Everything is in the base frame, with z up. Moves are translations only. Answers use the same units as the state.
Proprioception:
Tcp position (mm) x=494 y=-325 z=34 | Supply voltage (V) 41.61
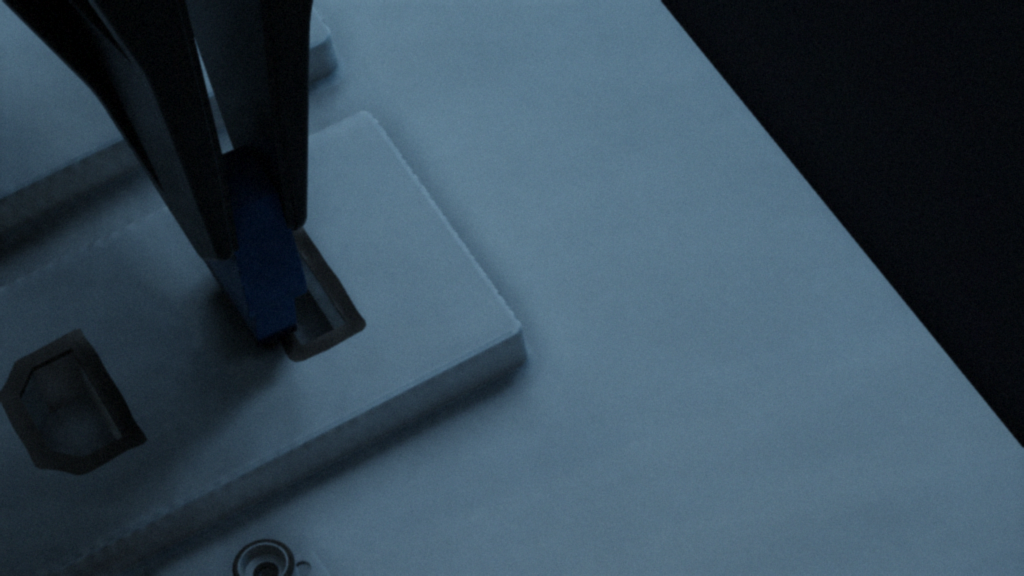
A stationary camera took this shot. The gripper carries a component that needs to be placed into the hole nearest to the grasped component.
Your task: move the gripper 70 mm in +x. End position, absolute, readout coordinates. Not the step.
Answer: x=564 y=-325 z=34
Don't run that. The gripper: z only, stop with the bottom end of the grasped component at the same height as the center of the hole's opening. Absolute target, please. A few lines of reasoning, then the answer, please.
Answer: Now at x=494 y=-325 z=34
Move by x=0 y=0 z=-3
x: 494 + 0 = 494
y: -325 + 0 = -325
z: 34 - 3 = 31
=> x=494 y=-325 z=31
